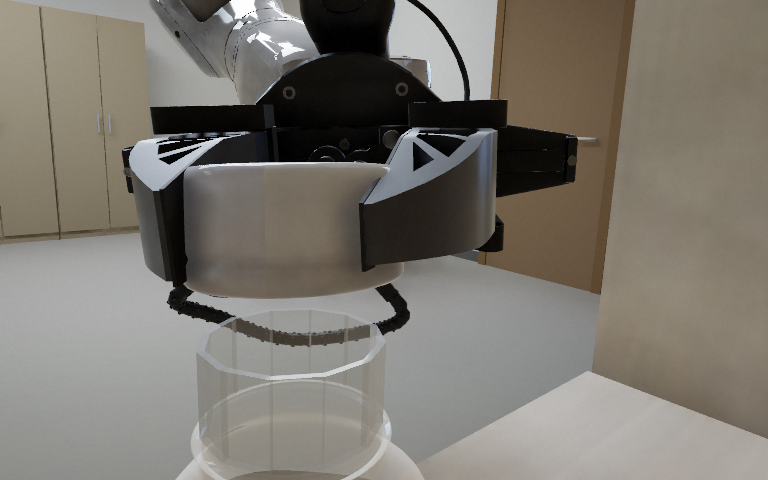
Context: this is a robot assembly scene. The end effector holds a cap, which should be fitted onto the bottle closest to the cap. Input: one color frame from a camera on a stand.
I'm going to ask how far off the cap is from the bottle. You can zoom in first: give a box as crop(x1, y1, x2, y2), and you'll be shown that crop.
crop(140, 110, 490, 460)
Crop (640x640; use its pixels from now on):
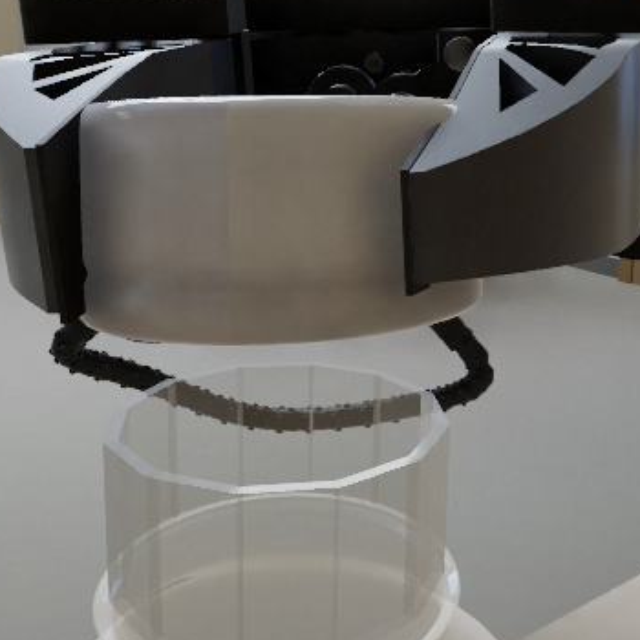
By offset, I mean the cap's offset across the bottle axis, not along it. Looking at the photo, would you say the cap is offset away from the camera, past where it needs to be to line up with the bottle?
Yes
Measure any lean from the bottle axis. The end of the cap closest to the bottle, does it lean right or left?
It leans right.
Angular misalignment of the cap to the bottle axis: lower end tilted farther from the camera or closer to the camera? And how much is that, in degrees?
closer, 5°
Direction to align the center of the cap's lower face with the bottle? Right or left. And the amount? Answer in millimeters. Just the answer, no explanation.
0 mm
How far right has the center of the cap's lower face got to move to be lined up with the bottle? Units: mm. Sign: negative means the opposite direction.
0
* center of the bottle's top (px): (282, 415)
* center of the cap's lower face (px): (286, 301)
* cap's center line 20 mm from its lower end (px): (279, 109)
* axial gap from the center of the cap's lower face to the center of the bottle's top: 12 mm
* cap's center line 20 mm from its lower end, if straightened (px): (287, 109)
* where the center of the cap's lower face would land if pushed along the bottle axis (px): (285, 408)
